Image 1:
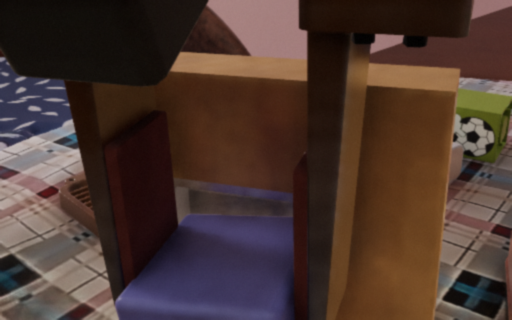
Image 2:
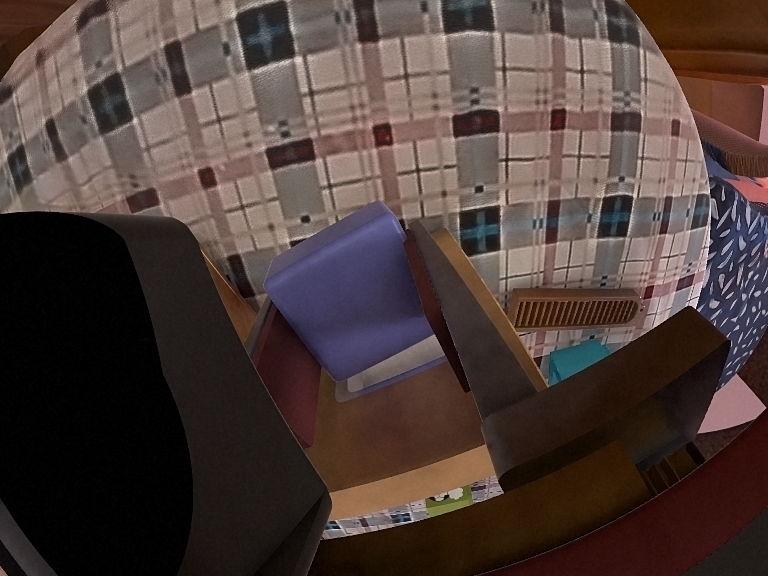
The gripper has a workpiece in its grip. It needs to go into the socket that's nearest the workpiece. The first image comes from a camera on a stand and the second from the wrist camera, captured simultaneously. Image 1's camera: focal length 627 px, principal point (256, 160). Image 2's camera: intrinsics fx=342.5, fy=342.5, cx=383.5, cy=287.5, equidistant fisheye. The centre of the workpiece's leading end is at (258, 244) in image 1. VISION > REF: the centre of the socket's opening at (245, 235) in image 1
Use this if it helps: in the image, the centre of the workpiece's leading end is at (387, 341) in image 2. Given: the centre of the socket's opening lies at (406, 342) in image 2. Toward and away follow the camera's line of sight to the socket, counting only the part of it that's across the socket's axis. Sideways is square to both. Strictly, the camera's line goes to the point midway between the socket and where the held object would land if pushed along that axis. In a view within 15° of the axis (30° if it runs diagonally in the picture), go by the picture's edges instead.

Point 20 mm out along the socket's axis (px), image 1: (218, 276)
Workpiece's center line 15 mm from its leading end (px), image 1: (238, 277)
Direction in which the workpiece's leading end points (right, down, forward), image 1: [0.33, -0.43, 0.84]
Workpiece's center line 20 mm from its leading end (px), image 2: (357, 293)
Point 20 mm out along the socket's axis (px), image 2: (379, 297)
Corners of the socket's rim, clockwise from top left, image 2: (347, 344), (459, 295), (480, 339), (347, 394)
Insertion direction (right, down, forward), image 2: [0.44, 0.76, 0.48]
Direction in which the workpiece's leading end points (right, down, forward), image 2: [0.44, 0.78, 0.45]
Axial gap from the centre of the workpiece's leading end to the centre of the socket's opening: 4 mm
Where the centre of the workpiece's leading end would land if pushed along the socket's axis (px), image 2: (392, 350)
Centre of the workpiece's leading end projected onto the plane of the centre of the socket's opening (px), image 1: (263, 235)

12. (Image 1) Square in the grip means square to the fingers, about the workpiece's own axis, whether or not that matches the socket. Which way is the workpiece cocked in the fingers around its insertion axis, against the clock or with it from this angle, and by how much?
Against the clock, 8°

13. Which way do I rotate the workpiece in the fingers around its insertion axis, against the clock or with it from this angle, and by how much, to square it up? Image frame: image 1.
With the clock, 8°

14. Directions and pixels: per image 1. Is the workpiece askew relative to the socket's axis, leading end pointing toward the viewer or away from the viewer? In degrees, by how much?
2° toward

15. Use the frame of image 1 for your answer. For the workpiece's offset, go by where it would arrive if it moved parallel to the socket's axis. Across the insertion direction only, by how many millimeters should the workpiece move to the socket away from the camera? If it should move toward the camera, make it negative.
+3 mm

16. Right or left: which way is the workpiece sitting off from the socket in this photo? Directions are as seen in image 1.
right

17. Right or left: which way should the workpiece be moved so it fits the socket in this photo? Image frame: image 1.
left

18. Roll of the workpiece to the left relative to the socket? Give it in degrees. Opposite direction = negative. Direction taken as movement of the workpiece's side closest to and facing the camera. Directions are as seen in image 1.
7

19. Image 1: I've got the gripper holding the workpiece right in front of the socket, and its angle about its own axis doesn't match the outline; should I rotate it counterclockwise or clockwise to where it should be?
Rotate it 7° clockwise.
